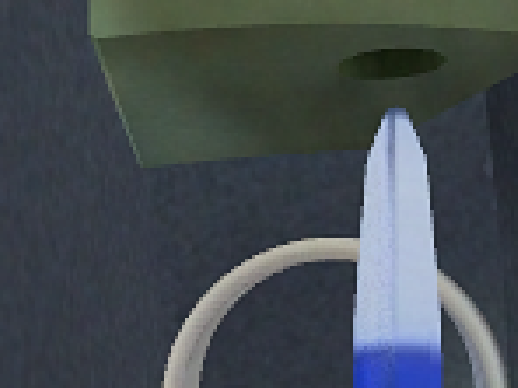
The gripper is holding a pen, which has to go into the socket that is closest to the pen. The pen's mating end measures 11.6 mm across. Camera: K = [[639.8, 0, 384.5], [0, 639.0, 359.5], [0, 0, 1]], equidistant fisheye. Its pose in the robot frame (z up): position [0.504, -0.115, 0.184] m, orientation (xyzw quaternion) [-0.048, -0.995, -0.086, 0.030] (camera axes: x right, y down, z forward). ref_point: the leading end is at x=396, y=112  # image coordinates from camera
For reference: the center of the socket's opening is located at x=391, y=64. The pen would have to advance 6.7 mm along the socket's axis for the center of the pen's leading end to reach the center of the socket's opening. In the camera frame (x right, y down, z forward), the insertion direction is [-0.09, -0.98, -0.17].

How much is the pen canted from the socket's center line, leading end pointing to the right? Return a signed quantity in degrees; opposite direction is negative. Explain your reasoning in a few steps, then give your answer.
Leading end at x=396, y=112
30 mm back along its center line: x=397, y=312
If it were straight, that would be at x=414, y=314
The difference has a component of 15.9 px to the left
At about 7.12 px/mm, that's 15.9 / 7.12 = 2.2 mm
Its rear end leans asin(2.2 / 30) = 4° that way, so its leading end points to the right
Answer: +4

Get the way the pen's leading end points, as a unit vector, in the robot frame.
[-0.10, -0.95, -0.28]

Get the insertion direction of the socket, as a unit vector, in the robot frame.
[0.00, -1.00, 0.00]

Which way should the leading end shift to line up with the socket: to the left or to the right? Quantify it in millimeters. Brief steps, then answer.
Leading end at x=396, y=112, socket at x=391, y=64
Gap along the axis ≈ 6.7 mm
Pushed straight in, it lands at x=392, y=69
Its miss has a component of 0.5 px to the right
Scale that way ≈ 6.88 px/mm
Offset = 0.5 / 6.88 = 0.1 mm
Answer: Left, 0.1 mm

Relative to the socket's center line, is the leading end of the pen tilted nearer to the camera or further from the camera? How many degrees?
Further, 17 deg
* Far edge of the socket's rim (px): x=392, y=78
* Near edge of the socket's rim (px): x=389, y=48
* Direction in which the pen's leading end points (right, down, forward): [0.00, -0.99, 0.11]
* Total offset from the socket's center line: 2.6 mm
